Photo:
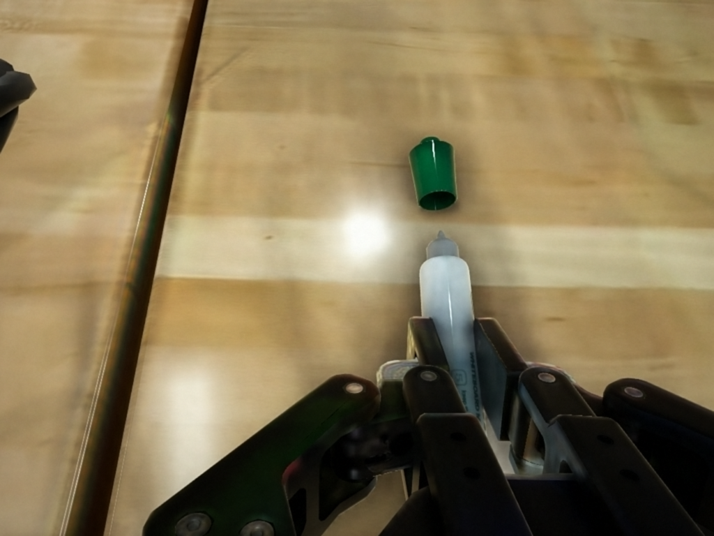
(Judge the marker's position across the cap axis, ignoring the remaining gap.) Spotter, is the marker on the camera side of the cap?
No

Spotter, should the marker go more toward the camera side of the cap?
Yes

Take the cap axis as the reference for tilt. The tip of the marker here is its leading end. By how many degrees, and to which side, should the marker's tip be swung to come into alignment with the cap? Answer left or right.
2 degrees, left

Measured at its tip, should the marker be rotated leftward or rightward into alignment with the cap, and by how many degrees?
Leftward, 2°

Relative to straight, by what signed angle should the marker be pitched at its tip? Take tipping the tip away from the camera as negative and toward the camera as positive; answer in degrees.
+6°
